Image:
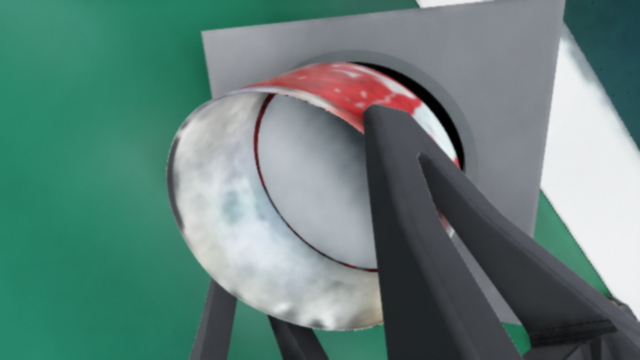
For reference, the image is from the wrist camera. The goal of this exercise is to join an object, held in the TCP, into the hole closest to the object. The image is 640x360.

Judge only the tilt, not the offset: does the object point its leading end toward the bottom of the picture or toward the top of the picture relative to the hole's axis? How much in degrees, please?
Up, 8°
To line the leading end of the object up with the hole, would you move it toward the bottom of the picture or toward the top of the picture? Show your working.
Leading end at (344, 177), hole at (351, 171)
Gap along the axis ≈ 12.3 mm
Pushed straight in, it lands at (352, 167)
Its miss has a component of 4.2 px toward the top of the picture
Scale that way ≈ 2.36 px/mm
Offset = 4.2 / 2.36 = 1.8 mm
So: Down
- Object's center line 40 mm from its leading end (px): (278, 234)
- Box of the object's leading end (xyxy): [255, 61, 463, 270]
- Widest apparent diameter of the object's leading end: 233 px
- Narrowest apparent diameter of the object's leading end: 182 px
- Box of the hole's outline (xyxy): [256, 62, 464, 262]
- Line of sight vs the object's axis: 39°
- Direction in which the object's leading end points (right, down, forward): [0.52, -0.42, 0.74]
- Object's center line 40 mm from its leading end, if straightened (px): (306, 224)
